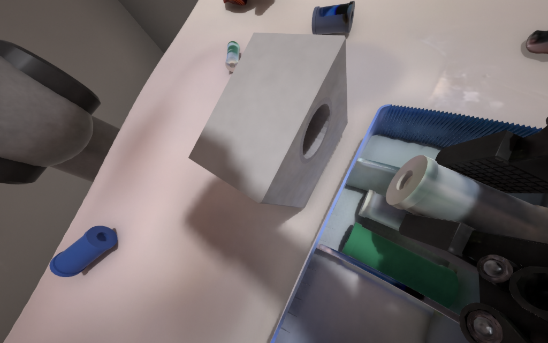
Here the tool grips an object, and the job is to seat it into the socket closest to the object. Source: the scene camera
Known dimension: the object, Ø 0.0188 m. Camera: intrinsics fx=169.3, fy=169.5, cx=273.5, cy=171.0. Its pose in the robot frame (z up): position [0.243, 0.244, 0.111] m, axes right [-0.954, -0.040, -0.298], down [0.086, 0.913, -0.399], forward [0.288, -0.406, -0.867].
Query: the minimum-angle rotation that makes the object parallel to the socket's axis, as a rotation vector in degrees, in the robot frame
[7, 12, -1]
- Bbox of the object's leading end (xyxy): [385, 155, 427, 204]
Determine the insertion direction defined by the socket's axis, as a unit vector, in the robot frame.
[0.86, -0.52, 0.00]
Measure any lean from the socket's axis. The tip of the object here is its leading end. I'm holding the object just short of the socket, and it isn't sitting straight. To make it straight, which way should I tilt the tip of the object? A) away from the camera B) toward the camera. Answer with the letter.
A
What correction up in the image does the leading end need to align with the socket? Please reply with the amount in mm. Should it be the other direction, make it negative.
5.9
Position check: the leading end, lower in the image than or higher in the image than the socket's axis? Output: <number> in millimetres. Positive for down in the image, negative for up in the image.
5.9
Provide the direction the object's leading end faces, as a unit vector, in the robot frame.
[0.84, -0.48, 0.24]
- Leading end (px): [404, 180]
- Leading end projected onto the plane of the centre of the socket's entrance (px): [311, 145]
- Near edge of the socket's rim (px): [307, 128]
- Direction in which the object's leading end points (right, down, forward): [-0.85, -0.47, 0.23]
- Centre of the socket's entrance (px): [316, 132]
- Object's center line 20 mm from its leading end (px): [470, 210]
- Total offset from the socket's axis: 6.0 mm
